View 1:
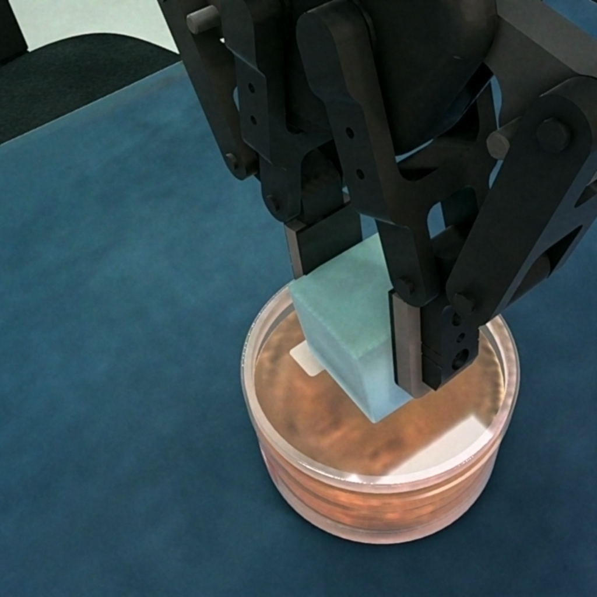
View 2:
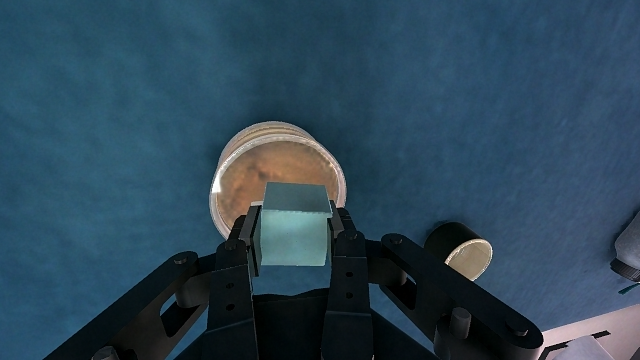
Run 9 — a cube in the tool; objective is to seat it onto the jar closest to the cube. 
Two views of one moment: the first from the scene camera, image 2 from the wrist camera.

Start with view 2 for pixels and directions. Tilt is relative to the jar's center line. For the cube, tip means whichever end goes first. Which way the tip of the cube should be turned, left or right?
It should be turned to the left.
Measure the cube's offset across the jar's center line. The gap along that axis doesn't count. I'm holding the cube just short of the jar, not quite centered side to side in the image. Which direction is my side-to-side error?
Rightward.
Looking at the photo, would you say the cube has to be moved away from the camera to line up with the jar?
No
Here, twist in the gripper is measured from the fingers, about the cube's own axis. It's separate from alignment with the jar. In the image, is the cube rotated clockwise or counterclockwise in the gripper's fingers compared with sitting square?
clockwise
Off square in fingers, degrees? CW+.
+8°
